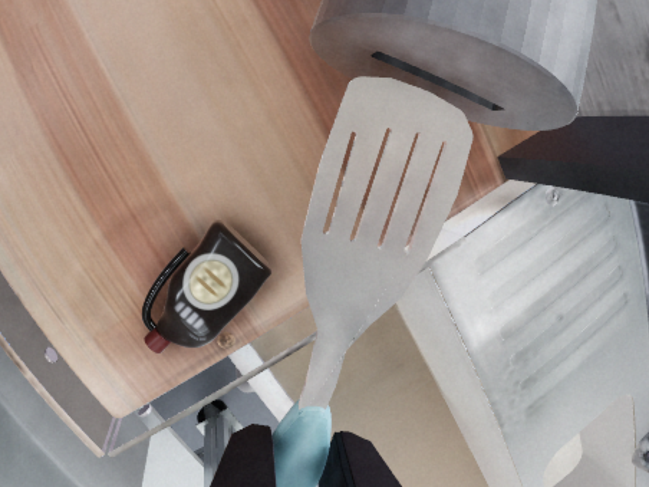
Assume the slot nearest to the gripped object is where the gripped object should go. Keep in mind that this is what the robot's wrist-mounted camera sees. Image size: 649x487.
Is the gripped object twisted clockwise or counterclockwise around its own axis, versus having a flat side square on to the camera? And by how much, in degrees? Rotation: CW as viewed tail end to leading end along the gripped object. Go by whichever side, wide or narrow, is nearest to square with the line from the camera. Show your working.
Across its leading end, its midline runs from (375,71) to (461,105)
Square to the camera, that would run from (373,74) to (465,104)
So it's rolled about 16° clockwise
So: 16 degrees clockwise
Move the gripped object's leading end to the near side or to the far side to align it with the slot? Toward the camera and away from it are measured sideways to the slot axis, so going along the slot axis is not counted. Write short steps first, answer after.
Leading end at (419,88), slot at (441,82)
Gap along the axis ≈ 4.9 mm
Pushed straight in, it lands at (425,70)
Its miss has a component of 6.4 px to the near side
Scale that way ≈ 1.16 px/mm
Offset = 6.4 / 1.16 = 5.5 mm
So: Far side
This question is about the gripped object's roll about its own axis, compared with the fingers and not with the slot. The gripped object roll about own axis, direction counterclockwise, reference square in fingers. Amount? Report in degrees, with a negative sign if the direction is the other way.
2
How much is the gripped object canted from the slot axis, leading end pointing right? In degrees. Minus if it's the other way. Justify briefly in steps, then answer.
Leading end at (419,88)
50 mm back along its center line: (358,278)
If it were straight, that would be at (361,281)
The difference has a component of 3.9 px left
At about 3.99 px/mm, that's 3.9 / 3.99 = 1.0 mm
Its tail end leans asin(1.0 / 50) = 1° that way, so its leading end points right
So: 1
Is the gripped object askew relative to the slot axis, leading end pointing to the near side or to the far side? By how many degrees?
3 degrees to the near side
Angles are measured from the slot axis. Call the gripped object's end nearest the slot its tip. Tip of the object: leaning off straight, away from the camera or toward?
Toward
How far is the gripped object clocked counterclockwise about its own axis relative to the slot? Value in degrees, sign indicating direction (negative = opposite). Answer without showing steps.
6
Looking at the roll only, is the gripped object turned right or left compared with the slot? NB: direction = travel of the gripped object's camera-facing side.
Left
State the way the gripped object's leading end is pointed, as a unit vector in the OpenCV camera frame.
[0.30, -0.93, -0.20]
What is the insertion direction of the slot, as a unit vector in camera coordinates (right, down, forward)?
[0.29, -0.95, -0.15]
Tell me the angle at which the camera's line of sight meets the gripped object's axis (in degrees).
77
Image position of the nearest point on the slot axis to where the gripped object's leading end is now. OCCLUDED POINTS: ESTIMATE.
(436,99)
